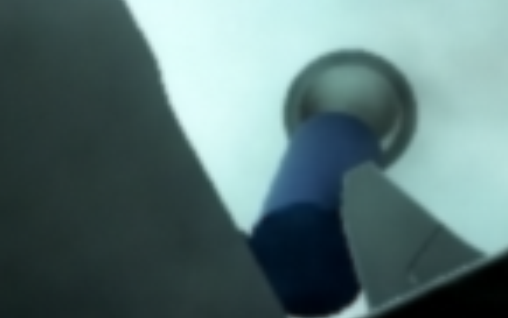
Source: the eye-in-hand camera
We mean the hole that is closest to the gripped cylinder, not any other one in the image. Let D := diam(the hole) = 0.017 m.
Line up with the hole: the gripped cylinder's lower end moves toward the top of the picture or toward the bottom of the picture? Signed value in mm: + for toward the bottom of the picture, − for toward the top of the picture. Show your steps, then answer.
Leading end at [334, 158], hole at [350, 115]
Gap along the axis ≈ 3.0 mm
Pushed straight in, it lands at [334, 153]
Its miss has a component of 38.2 px toward the bottom of the picture
Scale that way ≈ 5.78 px/mm
Offset = 38.2 / 5.78 = 6.6 mm
Final answer: -6.6
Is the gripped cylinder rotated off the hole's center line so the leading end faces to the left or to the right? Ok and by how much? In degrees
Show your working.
Leading end at [334, 158]
30 mm back along its center line: [319, 215]
If it were straight, that would be at [330, 216]
The difference has a component of 11.1 px to the left
At about 7.05 px/mm, that's 11.1 / 7.05 = 1.6 mm
Its back end leans asin(1.6 / 30) = 3° that way, so its leading end points to the right
Final answer: 3° right
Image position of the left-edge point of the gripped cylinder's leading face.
[286, 156]
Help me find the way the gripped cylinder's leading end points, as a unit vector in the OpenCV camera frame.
[0.12, -0.26, 0.96]
